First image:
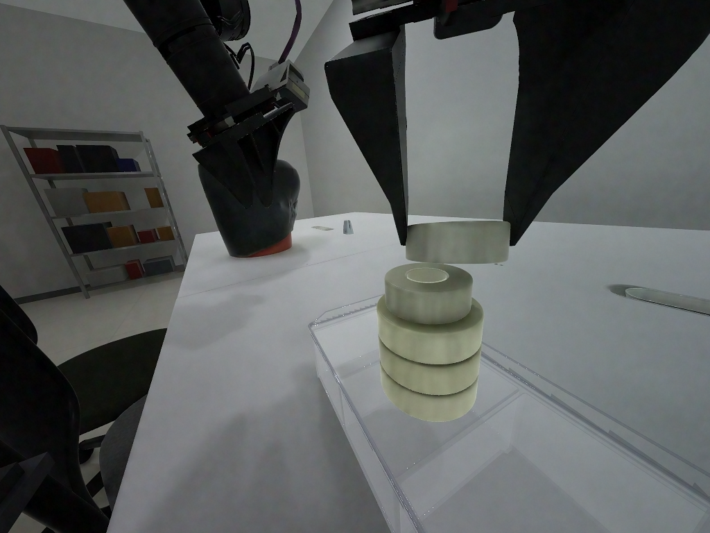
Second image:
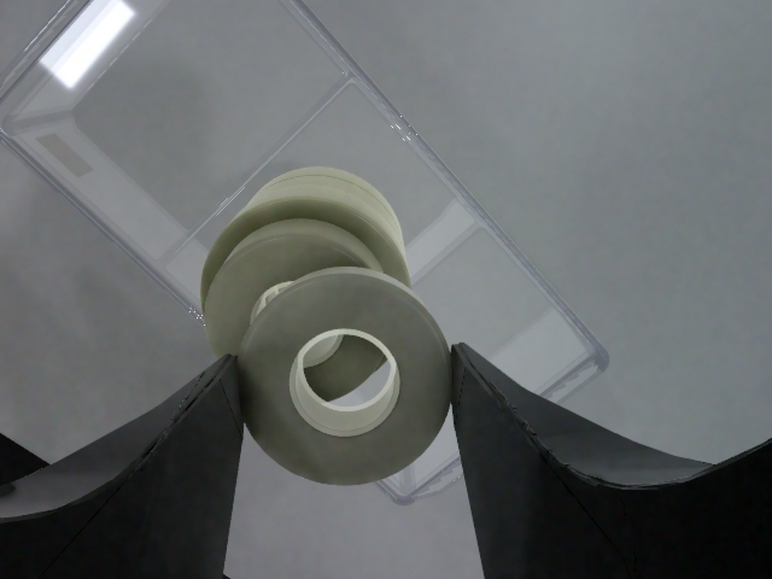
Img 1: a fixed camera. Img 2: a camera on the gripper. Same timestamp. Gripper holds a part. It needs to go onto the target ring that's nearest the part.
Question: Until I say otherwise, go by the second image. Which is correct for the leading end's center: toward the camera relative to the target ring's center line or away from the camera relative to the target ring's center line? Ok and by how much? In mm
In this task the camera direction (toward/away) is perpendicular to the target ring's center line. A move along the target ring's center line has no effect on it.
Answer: 3.3 mm away
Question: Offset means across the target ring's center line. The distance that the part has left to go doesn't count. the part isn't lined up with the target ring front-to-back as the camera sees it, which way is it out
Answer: back, away from the camera
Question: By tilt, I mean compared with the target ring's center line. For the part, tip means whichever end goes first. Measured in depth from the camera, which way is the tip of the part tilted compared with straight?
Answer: Away from the camera
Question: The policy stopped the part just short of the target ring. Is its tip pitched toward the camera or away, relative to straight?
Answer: Its tip is pitched away from the camera.
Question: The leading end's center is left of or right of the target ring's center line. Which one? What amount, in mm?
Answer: 13.6 mm right
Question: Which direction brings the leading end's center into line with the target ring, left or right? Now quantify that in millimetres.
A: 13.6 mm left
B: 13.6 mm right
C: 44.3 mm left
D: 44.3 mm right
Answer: A
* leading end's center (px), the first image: x=452, y=259
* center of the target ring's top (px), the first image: x=426, y=274
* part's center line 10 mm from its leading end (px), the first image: x=453, y=240
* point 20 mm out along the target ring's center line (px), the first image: x=426, y=239
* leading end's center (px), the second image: x=347, y=363
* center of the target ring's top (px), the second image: x=297, y=325
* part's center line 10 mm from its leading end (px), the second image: x=345, y=374
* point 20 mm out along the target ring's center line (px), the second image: x=288, y=360
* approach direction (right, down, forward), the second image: [-0.02, -0.34, 0.94]
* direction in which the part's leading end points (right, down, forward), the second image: [-0.03, -0.13, 0.99]
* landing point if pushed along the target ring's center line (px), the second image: x=348, y=345
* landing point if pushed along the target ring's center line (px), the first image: x=451, y=278
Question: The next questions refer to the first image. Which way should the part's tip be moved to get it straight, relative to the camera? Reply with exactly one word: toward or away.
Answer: away
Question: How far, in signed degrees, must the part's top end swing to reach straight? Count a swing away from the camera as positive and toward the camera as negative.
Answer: -12°
